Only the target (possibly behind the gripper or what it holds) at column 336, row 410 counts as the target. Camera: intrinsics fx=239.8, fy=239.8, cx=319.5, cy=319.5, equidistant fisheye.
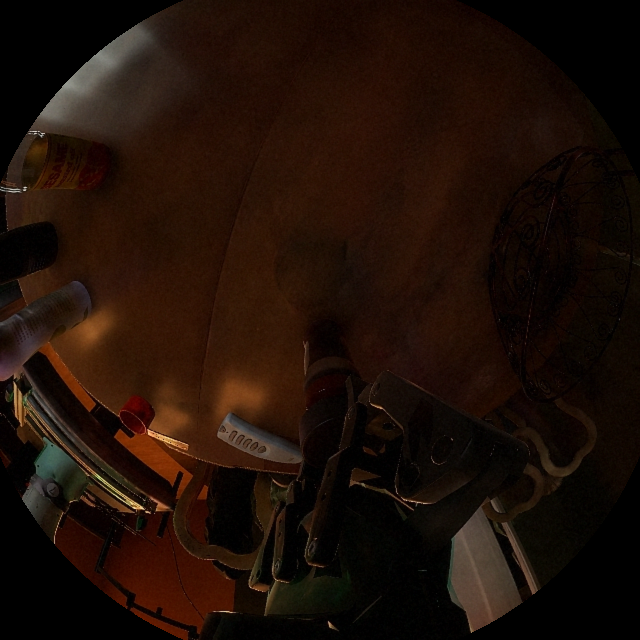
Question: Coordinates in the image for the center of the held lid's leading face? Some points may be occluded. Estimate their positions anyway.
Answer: (339, 424)
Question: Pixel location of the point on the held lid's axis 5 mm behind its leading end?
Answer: (340, 430)
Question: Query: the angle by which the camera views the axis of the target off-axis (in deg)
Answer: 46°
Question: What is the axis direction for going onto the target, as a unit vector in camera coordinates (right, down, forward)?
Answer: [-0.06, -0.40, 0.92]
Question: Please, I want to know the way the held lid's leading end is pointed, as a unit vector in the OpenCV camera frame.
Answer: [-0.14, -0.32, 0.94]
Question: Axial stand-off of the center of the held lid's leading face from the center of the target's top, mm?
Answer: 13.2 mm
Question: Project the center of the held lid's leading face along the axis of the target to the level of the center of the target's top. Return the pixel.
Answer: (336, 410)
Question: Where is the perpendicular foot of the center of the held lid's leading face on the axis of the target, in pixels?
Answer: (339, 424)
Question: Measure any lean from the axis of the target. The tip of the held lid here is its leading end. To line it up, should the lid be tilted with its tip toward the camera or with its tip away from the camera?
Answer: Tilt it 4° with its tip toward the camera.
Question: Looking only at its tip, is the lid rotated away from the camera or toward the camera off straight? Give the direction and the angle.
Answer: Away from the camera, 4°
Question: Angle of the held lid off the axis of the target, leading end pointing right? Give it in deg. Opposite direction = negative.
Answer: -5
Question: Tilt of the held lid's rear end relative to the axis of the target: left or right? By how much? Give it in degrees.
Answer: right, 5°
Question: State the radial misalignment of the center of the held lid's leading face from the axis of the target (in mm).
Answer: 0.2 mm
